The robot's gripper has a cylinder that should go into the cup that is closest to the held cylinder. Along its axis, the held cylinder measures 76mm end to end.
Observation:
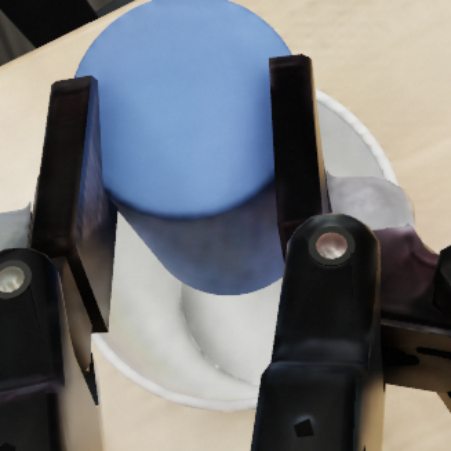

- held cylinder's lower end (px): (230, 211)
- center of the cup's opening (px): (230, 235)
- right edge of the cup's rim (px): (396, 230)
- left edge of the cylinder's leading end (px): (145, 213)
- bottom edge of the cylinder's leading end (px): (229, 296)
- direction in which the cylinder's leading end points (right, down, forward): [0.09, 0.24, 0.97]
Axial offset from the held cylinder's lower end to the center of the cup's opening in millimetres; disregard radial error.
Can't tell exactly from nearly end-on: about 0 to 28 mm. A side view would settle it.
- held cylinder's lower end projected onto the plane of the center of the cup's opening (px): (234, 218)
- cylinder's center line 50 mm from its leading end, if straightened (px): (188, 154)
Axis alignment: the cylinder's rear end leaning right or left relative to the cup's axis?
right
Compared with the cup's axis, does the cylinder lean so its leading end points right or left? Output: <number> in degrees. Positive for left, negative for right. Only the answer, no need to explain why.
3
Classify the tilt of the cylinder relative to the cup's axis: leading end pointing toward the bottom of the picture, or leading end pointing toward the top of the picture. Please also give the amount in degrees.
down, 1 deg
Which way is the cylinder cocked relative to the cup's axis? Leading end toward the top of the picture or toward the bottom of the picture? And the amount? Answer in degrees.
down, 1 deg
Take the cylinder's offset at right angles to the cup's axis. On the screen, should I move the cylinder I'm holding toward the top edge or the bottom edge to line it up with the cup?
bottom
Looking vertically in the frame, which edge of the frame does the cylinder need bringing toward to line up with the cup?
The bottom edge
